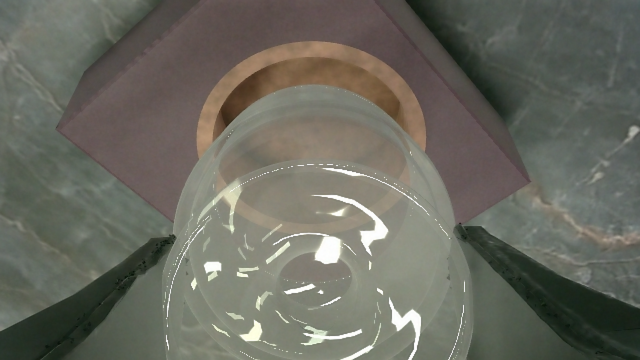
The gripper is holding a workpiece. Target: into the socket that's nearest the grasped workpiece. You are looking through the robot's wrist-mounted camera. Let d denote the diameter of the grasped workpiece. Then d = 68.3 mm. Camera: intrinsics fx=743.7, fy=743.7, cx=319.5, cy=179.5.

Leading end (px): (313, 188)
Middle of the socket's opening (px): (311, 146)
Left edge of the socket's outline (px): (213, 150)
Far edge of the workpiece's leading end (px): (316, 288)
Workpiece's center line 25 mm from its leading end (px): (314, 206)
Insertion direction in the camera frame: [-0.03, -0.58, 0.82]
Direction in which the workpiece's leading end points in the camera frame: [-0.01, -0.19, 0.98]
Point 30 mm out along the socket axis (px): (313, 197)
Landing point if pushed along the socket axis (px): (312, 148)
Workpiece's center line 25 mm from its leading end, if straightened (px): (315, 238)
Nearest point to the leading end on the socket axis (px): (313, 187)
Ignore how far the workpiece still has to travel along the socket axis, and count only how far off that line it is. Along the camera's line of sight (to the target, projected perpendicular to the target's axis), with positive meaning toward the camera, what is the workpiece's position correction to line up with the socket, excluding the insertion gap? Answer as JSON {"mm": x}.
{"mm": 0.8}
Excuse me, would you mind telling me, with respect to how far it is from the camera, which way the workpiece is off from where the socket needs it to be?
Too far from the camera
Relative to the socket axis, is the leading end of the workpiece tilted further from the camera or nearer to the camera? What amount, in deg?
24.3° further
